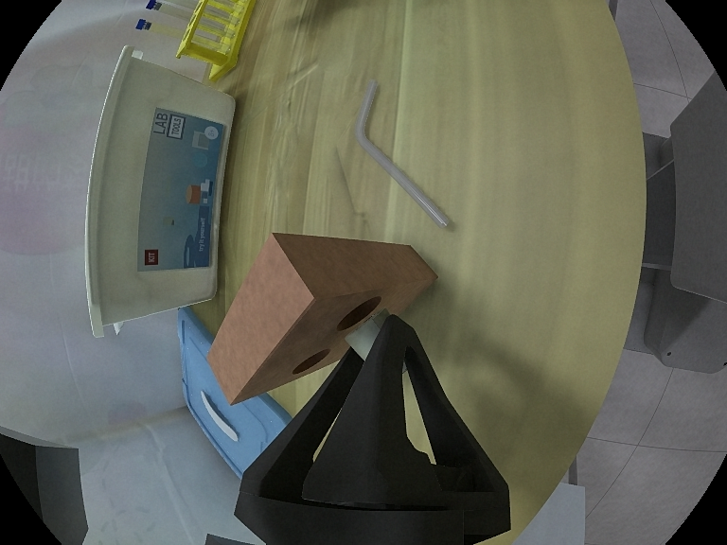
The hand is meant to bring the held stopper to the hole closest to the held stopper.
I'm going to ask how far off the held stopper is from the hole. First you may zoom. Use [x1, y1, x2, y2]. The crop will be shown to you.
[300, 260, 400, 360]
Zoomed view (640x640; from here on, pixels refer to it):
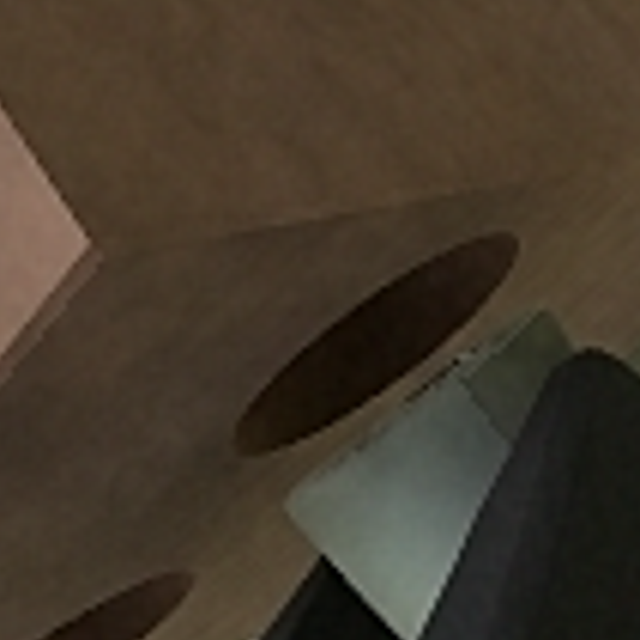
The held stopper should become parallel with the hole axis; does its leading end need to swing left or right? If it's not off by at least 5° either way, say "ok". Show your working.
Leading end at (410, 399)
10 mm back along its center line: (502, 519)
If it were straight, that would be at (500, 520)
The difference has a component of 2.5 px right
At about 15.37 px/mm, that's 2.5 / 15.37 = 0.2 mm
Its tail end leans asin(0.2 / 10) = 1° that way, so its leading end points left
Answer: ok
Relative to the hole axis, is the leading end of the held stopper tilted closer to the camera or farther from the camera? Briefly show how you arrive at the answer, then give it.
If it were straight, the held stopper would be seen about 78° from end-on
It's seen about 92° from end-on
Its tail end leans 92 - 78 = 14° farther from the camera, so its leading end points closer to the camera
Answer: Closer
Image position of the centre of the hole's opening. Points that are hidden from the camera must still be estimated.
(378, 348)
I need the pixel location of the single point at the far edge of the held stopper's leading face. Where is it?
(406, 395)
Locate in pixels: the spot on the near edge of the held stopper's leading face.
(414, 404)
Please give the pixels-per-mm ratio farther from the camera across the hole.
3.5
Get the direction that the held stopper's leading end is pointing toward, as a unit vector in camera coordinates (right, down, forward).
[-0.61, -0.78, 0.10]
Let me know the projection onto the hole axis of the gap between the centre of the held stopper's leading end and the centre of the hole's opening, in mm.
4.6
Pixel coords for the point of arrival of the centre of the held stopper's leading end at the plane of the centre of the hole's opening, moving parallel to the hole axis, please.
(369, 344)
